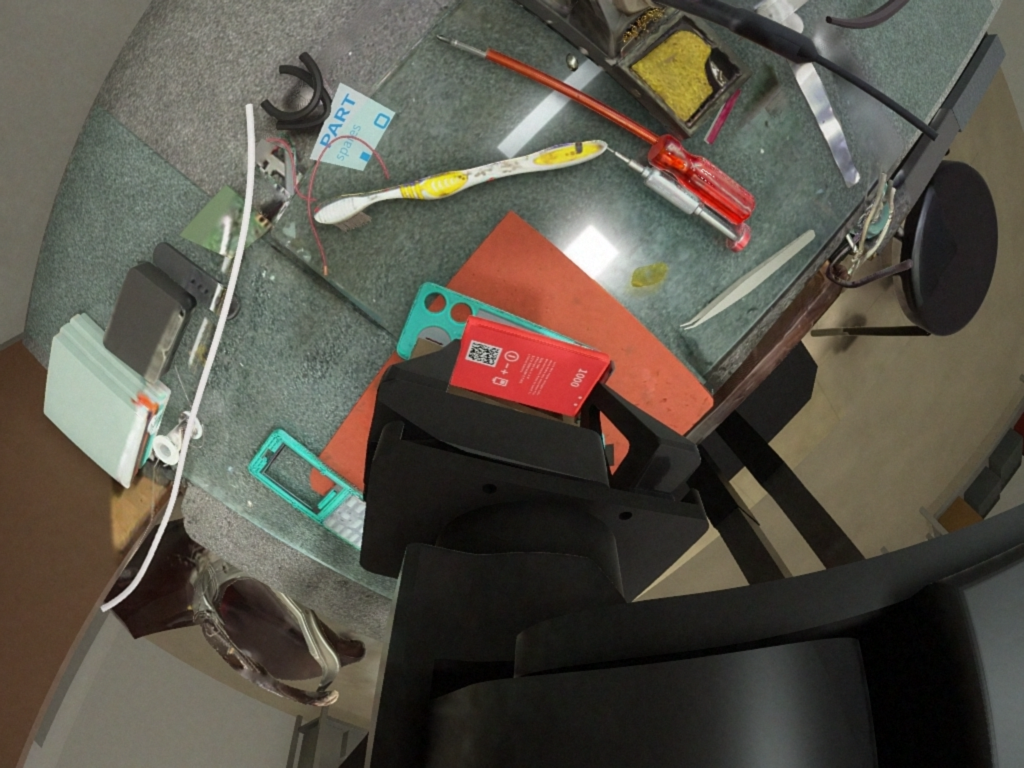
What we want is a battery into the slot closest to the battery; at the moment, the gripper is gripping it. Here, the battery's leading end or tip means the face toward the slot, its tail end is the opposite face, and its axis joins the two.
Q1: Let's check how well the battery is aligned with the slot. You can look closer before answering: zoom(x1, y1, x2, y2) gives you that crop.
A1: zoom(350, 220, 640, 510)
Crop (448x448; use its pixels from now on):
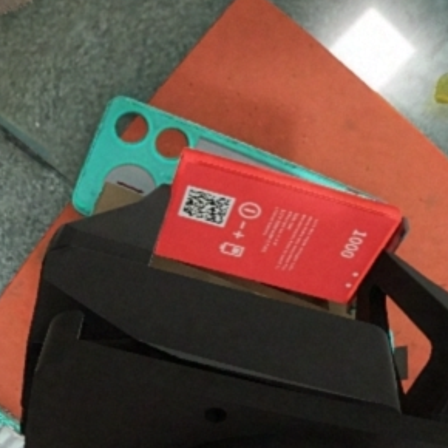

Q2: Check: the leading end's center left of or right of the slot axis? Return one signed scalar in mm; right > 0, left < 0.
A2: 7.5

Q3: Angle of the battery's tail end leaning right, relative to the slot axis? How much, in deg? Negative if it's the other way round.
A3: -4

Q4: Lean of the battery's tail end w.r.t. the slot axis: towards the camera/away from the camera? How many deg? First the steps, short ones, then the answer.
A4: If it were straight, the battery would be seen about 53° from end-on
It's seen about 44° from end-on
Its tail end leans 53 - 44 = 9° towards the camera, so its leading end points away from the camera
So: 9 degrees towards

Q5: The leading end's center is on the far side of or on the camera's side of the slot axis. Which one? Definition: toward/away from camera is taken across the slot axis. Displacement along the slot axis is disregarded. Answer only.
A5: Camera's side

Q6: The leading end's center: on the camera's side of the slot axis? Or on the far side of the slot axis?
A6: Camera's side

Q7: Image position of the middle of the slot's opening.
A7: (236, 264)

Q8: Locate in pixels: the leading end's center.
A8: (254, 278)

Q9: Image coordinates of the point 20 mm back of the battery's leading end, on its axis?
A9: (274, 237)

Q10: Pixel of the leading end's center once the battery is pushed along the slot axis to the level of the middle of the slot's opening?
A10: (249, 287)

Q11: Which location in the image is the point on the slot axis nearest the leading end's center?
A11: (241, 255)
